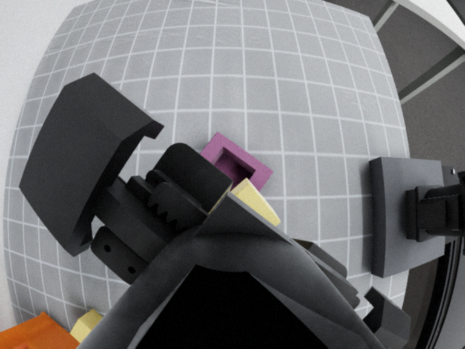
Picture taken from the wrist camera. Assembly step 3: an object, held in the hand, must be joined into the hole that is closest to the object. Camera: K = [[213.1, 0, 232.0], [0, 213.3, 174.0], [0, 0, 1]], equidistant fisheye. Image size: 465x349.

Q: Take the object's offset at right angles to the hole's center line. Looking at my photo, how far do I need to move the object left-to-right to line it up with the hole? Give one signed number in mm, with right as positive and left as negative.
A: -13.3 mm
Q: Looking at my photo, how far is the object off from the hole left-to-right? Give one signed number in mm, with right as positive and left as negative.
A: +13.3 mm
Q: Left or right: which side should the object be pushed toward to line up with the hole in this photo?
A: left
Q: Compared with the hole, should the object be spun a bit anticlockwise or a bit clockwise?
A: anticlockwise
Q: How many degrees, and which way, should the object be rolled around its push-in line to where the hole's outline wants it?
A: 13° counterclockwise.
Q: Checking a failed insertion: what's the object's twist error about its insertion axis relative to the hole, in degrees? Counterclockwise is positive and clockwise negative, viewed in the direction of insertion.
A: -13°
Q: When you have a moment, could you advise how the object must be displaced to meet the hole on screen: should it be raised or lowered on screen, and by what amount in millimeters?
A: Raised, 28.2 mm
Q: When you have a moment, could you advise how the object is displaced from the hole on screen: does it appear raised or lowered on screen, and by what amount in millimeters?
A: Lowered, 28.2 mm
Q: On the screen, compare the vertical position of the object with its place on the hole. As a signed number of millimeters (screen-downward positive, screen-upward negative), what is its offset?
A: +28.2 mm
